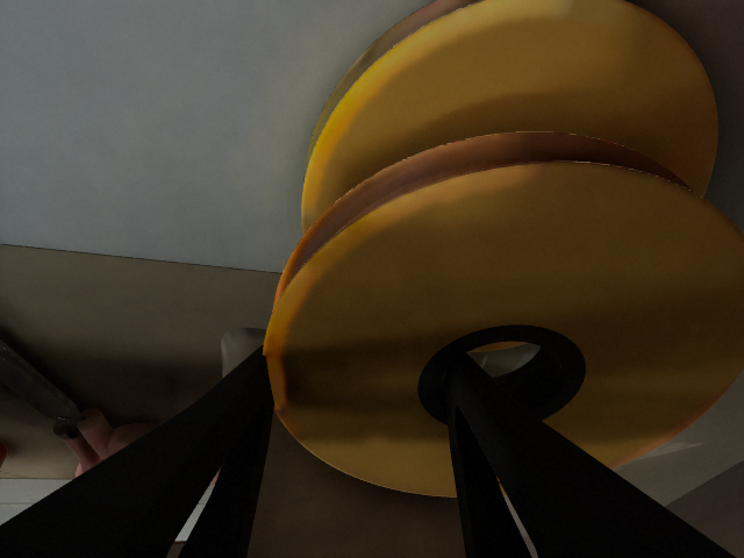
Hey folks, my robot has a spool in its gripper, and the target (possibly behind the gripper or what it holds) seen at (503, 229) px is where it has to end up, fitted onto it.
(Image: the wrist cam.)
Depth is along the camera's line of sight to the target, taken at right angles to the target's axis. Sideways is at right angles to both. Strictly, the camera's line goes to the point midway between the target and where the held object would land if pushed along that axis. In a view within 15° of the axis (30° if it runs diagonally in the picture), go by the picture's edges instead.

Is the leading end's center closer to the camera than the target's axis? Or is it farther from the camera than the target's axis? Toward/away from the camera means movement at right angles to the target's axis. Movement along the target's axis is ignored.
Farther

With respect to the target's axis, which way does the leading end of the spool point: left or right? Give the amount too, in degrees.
1.0° right

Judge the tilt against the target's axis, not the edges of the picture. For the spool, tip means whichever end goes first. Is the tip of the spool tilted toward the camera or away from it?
away

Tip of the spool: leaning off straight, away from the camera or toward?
Away
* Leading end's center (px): [487, 340]
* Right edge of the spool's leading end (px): [722, 263]
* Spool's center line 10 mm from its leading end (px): [495, 367]
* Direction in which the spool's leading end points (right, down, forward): [-0.01, -0.61, 0.79]
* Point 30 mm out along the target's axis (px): [538, 300]
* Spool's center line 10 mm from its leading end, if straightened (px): [497, 370]
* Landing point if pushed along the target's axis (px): [465, 276]
